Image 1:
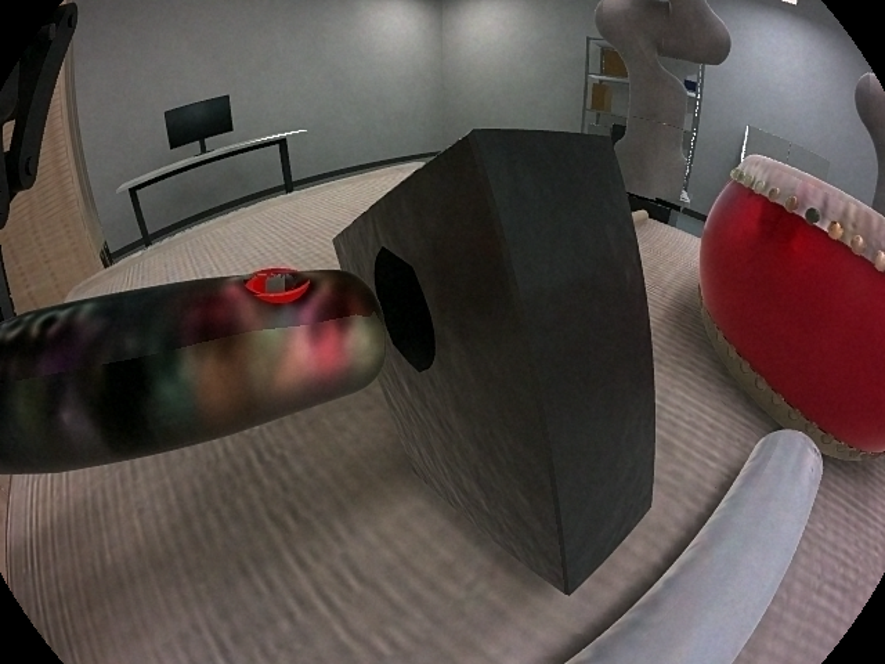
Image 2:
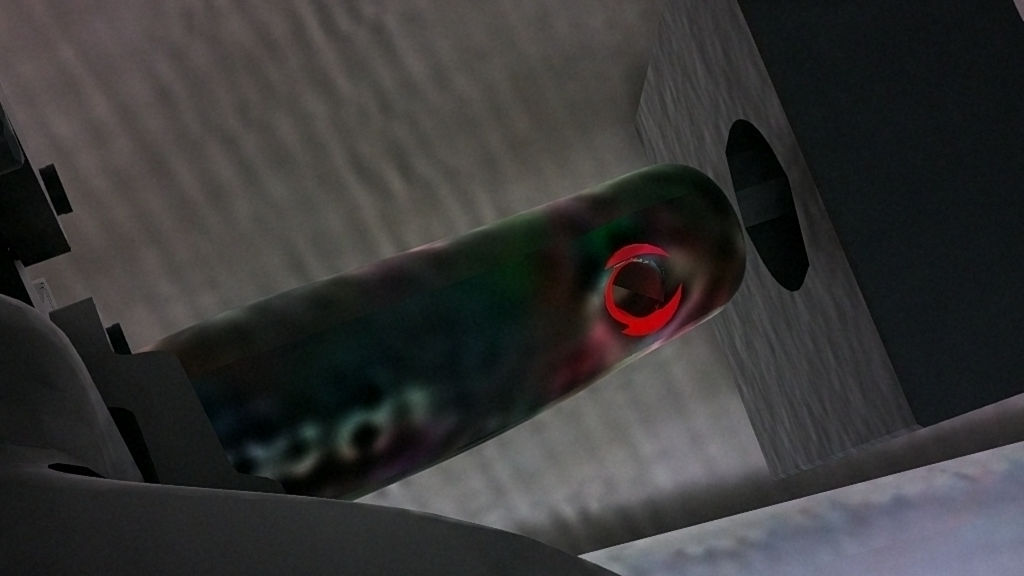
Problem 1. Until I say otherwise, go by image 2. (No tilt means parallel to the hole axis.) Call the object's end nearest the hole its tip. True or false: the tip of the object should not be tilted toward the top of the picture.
True
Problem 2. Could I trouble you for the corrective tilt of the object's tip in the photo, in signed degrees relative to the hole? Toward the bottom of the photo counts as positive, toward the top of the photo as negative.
+6°
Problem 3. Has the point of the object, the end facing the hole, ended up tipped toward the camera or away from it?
Away from it
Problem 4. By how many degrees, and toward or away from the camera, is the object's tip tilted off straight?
9 degrees, away from the camera.
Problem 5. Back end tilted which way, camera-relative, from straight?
Toward the camera.
